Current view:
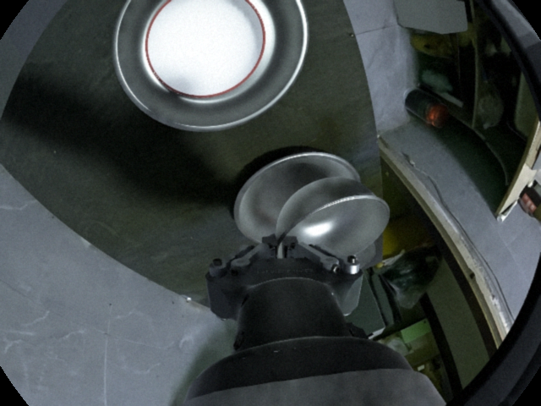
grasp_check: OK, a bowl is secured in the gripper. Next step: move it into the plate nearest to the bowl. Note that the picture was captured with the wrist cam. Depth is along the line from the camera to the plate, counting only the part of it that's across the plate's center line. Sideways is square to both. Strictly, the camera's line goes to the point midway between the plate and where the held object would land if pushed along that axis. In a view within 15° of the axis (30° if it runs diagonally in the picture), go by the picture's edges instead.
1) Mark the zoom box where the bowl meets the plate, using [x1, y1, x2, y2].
[200, 30, 490, 320]
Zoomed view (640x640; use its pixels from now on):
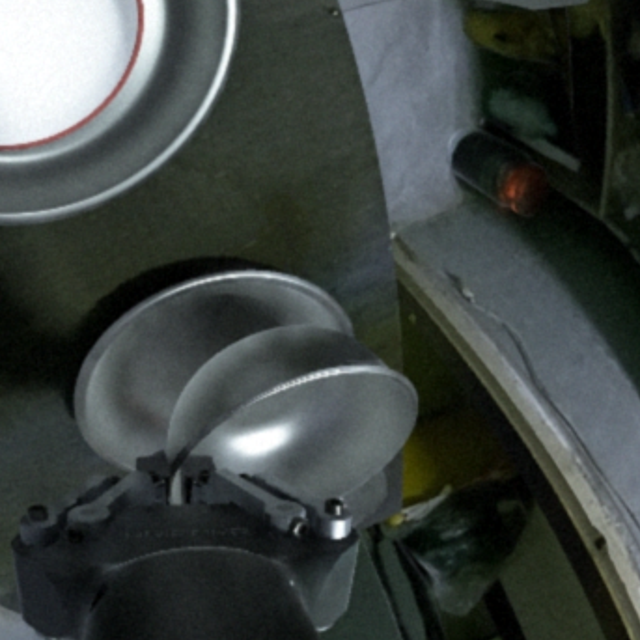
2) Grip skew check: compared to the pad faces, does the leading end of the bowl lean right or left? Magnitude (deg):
left, 10 degrees
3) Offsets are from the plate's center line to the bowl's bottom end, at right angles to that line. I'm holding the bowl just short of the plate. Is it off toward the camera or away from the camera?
It's off toward the camera.
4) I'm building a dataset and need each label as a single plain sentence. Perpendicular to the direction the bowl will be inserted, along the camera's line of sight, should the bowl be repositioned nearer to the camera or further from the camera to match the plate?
It should be repositioned further from the camera.
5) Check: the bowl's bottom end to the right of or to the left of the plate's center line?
right
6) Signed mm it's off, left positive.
-23.0 mm
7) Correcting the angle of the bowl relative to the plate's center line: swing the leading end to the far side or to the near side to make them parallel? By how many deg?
far side, 3 degrees
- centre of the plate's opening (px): (223, 399)
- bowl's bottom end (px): (263, 383)
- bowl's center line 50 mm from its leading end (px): (298, 463)
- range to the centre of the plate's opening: 27.2 cm
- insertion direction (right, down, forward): [-0.16, -0.69, 0.70]
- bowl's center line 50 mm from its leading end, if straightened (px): (295, 461)
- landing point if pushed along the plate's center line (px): (254, 364)
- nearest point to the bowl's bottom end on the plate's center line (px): (230, 419)
